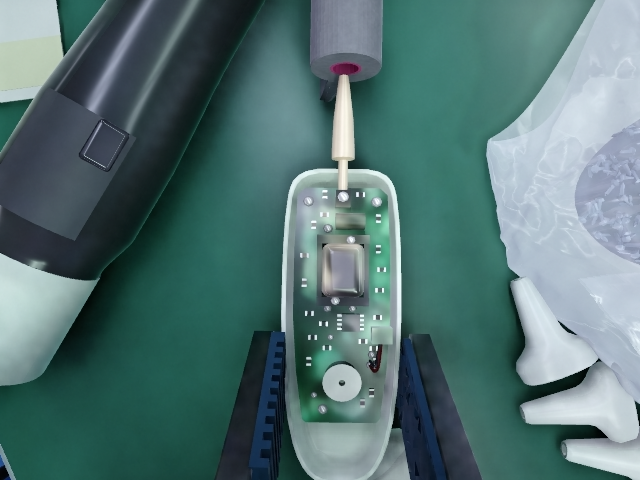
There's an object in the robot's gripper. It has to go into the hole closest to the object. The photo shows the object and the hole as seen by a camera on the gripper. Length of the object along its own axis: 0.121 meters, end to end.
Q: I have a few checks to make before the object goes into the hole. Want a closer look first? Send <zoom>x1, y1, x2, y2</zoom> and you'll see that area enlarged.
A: <zoom>300, 40, 430, 170</zoom>
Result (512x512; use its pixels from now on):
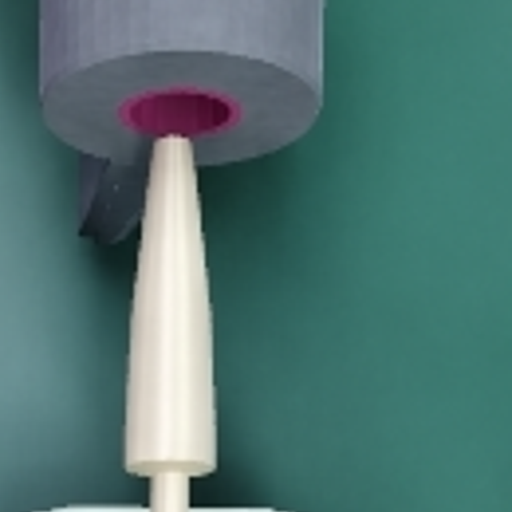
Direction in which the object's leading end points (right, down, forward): [0.01, -1.00, 0.02]
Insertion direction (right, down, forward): [0.01, -1.00, 0.00]
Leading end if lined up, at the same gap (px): (179, 130)
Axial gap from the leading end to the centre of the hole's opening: 1.3 mm
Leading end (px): (172, 143)
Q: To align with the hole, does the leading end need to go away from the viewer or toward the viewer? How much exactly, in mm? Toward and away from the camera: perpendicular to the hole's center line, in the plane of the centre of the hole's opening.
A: 2.3 mm toward
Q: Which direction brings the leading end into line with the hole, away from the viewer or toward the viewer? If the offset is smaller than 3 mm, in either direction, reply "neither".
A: neither
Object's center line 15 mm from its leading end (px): (170, 342)
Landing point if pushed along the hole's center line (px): (172, 126)
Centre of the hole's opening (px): (179, 113)
